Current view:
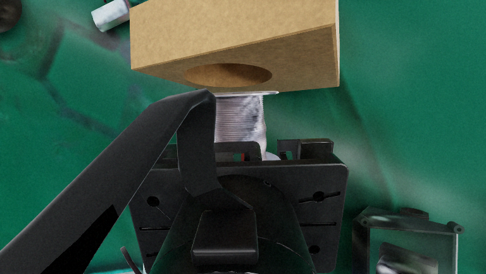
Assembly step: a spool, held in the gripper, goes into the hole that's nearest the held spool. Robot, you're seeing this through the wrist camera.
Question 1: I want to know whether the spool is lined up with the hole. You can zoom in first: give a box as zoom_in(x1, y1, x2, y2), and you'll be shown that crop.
zoom_in(140, 20, 330, 210)
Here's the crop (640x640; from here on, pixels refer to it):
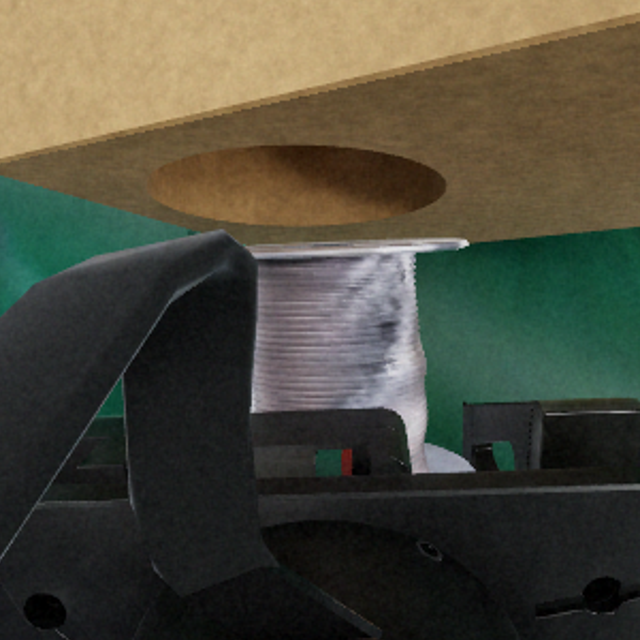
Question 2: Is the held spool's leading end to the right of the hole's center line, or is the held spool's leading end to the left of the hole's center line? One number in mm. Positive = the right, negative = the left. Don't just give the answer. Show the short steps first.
Leading end at [321, 243], hole at [297, 194]
Gap along the axis ≈ 11.1 mm
Pushed straight in, it lands at [321, 195]
Its miss has a component of 23.7 px to the right
Scale that way ≈ 4.36 px/mm
Offset = 23.7 / 4.36 = 5.4 mm
=> +5.4
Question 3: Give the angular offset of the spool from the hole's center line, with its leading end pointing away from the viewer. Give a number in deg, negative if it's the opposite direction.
-12
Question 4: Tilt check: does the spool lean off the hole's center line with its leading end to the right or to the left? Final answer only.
left
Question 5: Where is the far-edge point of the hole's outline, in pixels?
[299, 226]
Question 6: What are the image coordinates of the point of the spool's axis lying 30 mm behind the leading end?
[327, 371]
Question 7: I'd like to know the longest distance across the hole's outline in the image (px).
301 px
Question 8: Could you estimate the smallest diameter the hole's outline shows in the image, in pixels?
81 px
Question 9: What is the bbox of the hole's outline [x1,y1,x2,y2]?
[144, 144, 446, 225]
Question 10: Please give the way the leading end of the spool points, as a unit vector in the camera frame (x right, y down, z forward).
[-0.03, -0.97, -0.24]
